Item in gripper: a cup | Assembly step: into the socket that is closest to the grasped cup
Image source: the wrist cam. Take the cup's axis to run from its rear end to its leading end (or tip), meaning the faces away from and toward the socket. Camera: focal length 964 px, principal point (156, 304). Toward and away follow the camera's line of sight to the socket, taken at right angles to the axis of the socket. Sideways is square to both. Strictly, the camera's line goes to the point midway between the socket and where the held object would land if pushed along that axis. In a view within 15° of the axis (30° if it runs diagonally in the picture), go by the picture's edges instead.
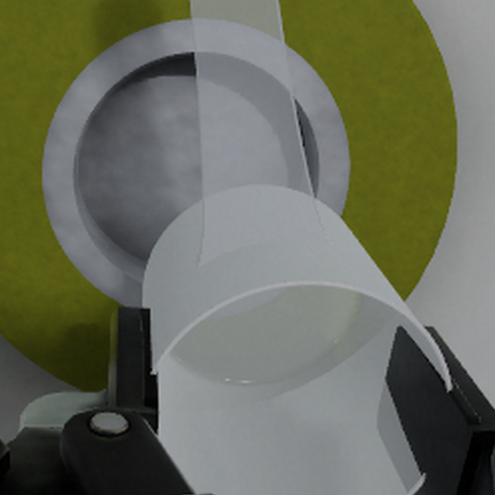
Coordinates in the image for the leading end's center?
(253, 288)
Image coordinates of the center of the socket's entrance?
(197, 178)
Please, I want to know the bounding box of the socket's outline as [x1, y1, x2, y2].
[73, 52, 319, 293]
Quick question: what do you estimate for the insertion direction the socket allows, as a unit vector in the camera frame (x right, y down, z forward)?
[-0.05, -0.37, 0.93]
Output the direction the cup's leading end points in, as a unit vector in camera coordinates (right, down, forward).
[-0.04, -0.43, 0.90]
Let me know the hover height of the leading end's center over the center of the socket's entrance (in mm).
12 mm
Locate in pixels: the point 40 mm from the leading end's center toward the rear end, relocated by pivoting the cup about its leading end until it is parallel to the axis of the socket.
(290, 379)
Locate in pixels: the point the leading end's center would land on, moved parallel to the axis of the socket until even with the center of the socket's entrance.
(244, 267)
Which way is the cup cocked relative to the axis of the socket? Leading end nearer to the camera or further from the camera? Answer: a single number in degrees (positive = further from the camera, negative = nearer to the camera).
-4
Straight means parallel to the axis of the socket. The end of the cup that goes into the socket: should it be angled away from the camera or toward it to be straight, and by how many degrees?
Away from the camera, 4°
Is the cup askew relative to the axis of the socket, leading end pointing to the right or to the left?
right
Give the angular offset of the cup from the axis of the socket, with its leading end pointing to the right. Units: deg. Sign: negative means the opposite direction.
2
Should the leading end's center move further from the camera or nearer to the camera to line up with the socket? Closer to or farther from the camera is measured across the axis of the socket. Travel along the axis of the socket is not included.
nearer
